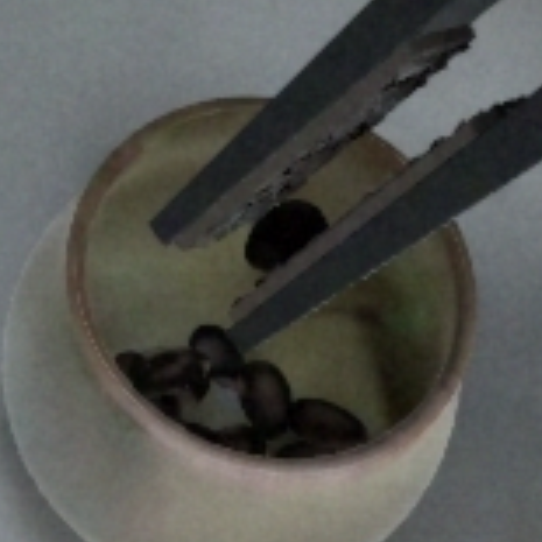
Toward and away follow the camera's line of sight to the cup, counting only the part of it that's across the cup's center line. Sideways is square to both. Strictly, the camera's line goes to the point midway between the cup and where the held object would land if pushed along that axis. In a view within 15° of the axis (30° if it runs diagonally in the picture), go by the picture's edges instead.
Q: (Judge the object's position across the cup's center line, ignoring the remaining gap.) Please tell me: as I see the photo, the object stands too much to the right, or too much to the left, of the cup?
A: Too much to the left
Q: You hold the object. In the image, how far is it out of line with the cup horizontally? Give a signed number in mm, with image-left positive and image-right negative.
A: +1.3 mm
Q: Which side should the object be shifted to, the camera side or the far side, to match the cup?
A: The camera side, 2.1 mm.
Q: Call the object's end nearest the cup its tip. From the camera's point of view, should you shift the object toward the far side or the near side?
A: The near side
